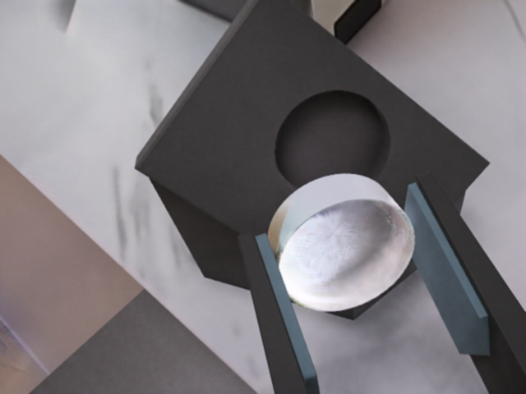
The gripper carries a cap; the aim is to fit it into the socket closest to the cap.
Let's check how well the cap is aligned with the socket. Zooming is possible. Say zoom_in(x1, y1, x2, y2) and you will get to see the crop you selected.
zoom_in(130, 60, 440, 370)
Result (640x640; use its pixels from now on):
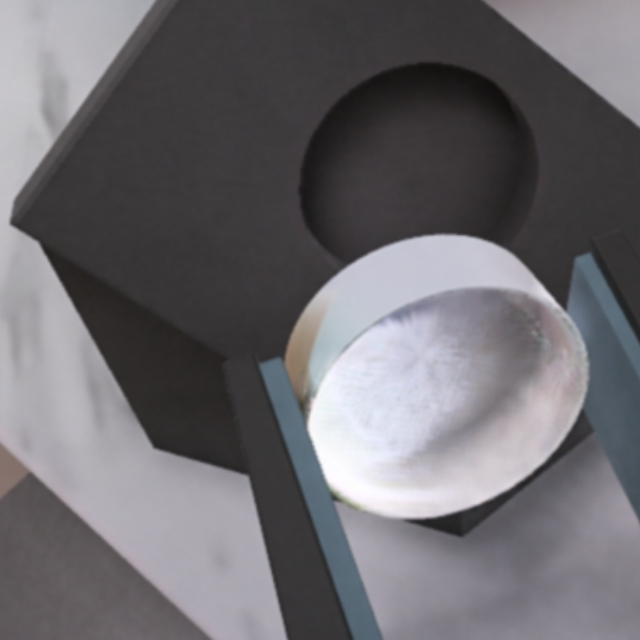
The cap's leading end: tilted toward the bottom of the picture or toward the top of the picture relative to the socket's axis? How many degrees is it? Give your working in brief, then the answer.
Leading end at (415, 348)
10 mm back along its center line: (439, 392)
If it were straight, that would be at (432, 381)
The difference has a component of 12.9 px toward the bottom of the picture
At about 6.66 px/mm, that's 12.9 / 6.66 = 1.9 mm
Its back end leans asin(1.9 / 10) = 11° that way, so its leading end points toward the top of the picture
Answer: 11° up
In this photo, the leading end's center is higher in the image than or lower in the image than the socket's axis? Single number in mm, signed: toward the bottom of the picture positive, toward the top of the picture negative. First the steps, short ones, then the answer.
Leading end at (415, 348), socket at (420, 183)
Gap along the axis ≈ 38.1 mm
Pushed straight in, it lands at (363, 249)
Its miss has a component of 63.7 px toward the bottom of the picture
Scale that way ≈ 5.64 px/mm
Offset = 63.7 / 5.64 = 11.3 mm
Answer: 11.3
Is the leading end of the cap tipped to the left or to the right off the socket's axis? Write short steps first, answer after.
Leading end at (415, 348)
10 mm back along its center line: (439, 392)
If it were straight, that would be at (432, 381)
The difference has a component of 8.0 px to the right
At about 7.36 px/mm, that's 8.0 / 7.36 = 1.1 mm
Its back end leans asin(1.1 / 10) = 6° that way, so its leading end points to the left
Answer: Left
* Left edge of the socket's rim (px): (299, 188)
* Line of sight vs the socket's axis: 23°
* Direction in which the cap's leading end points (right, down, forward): [-0.23, -0.55, 0.80]
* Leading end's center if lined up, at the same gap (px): (485, 270)
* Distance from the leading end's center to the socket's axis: 14.6 mm
